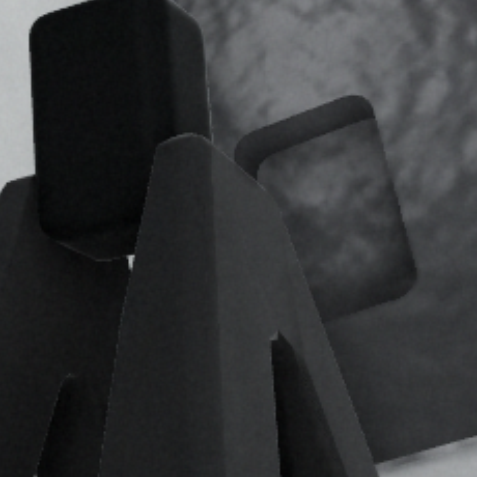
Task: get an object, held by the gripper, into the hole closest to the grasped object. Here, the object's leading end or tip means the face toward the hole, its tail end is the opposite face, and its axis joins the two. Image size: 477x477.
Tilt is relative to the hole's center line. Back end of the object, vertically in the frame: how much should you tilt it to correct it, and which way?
4.3°, up

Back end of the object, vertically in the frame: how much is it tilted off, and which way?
4.3°, down

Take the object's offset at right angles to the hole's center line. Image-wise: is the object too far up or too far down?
Too far down

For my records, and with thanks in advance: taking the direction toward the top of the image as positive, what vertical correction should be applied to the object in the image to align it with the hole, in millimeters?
+4.0 mm

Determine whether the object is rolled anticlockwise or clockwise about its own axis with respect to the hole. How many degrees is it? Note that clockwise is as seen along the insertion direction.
8.2° clockwise

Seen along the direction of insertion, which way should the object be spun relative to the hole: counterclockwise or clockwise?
It should be spun counterclockwise.

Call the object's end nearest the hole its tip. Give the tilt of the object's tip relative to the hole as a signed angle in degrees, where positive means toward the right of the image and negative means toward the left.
+2.0°

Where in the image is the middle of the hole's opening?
(320, 211)

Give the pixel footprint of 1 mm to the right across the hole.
10.1

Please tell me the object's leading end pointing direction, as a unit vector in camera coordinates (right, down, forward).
[0.51, 0.28, 0.82]

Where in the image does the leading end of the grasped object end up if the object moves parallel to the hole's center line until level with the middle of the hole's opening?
(287, 257)
